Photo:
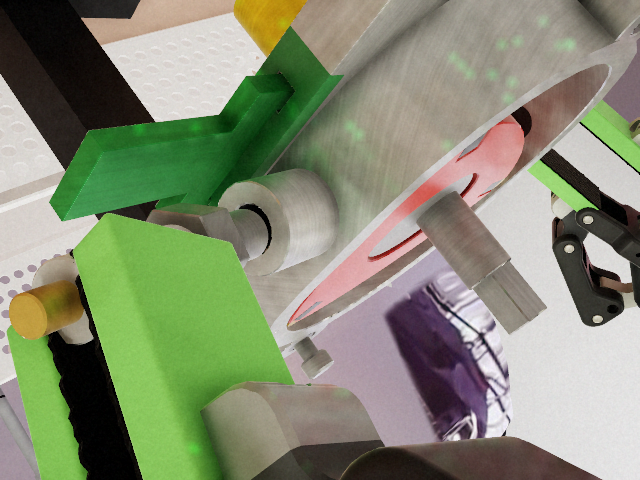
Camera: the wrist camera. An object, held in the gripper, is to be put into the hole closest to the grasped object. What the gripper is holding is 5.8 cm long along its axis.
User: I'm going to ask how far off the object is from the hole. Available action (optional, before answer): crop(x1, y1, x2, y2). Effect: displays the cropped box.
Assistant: crop(170, 160, 320, 310)
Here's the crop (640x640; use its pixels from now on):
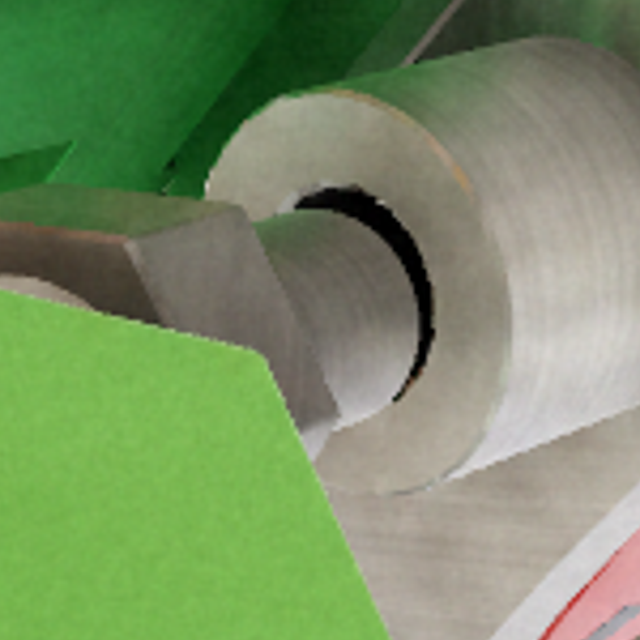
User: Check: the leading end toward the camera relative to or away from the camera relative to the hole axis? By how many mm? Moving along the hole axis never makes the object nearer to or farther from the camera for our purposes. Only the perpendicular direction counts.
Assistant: toward, 4 mm
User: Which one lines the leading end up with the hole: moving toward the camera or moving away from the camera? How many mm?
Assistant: away, 4 mm
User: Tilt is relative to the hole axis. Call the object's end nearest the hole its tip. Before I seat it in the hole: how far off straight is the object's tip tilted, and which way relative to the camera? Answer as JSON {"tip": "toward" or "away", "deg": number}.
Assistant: {"tip": "away", "deg": 15.1}
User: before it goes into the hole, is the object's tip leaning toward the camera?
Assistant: no
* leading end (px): [324, 315]
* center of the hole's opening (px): [346, 295]
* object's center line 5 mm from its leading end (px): [272, 335]
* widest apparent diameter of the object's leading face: 219 px
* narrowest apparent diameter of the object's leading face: 190 px
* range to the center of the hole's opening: 14.9 cm
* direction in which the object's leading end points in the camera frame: [0.37, -0.18, 0.91]
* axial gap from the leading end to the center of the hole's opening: 5 mm
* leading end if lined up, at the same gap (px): [267, 317]
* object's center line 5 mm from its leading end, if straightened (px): [248, 337]
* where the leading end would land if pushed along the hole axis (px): [402, 293]
